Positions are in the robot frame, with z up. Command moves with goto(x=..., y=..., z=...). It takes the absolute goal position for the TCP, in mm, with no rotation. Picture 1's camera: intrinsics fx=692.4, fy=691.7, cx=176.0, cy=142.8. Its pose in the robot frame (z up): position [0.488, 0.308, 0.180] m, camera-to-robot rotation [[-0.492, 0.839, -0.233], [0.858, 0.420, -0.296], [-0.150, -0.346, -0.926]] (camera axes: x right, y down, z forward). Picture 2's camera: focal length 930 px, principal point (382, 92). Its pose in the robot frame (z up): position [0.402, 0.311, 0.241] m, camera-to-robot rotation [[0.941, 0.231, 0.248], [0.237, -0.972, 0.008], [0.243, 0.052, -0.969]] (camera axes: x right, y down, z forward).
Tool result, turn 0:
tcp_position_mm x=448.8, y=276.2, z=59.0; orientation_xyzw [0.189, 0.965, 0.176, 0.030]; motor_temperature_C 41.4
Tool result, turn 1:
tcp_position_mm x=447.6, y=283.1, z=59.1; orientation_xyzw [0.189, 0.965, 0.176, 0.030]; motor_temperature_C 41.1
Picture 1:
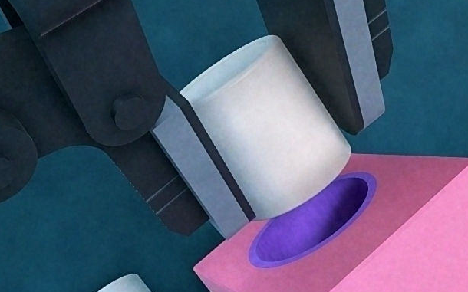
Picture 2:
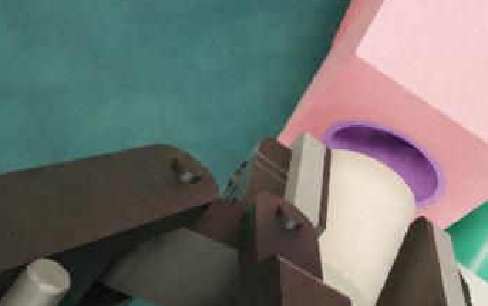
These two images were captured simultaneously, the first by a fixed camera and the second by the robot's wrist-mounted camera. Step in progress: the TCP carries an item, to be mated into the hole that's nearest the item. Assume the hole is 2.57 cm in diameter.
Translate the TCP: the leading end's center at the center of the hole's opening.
goto(x=452.1, y=288.8, z=55.4)

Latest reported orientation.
[0.189, 0.965, 0.176, 0.030]

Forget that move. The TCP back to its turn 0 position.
goto(x=448.8, y=276.2, z=59.0)
